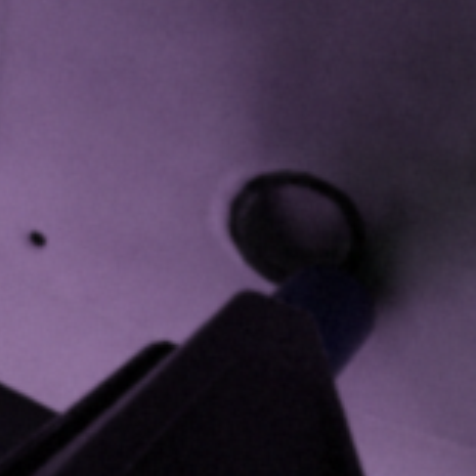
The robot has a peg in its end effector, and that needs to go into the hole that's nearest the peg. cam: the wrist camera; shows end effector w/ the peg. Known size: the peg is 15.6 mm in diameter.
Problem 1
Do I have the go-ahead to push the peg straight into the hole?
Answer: No. Swing the peg's rear end 13° right and 8° to the far side, pivoting on its leading end. Shift the peg 9 mm left and 9 mm to the near side. Then slide it straight in.
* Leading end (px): x=329, y=308
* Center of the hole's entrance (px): x=296, y=233
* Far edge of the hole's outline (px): x=281, y=273
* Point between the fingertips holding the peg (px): x=223, y=331
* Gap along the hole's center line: 3 mm
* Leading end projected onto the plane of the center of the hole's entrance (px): x=333, y=298
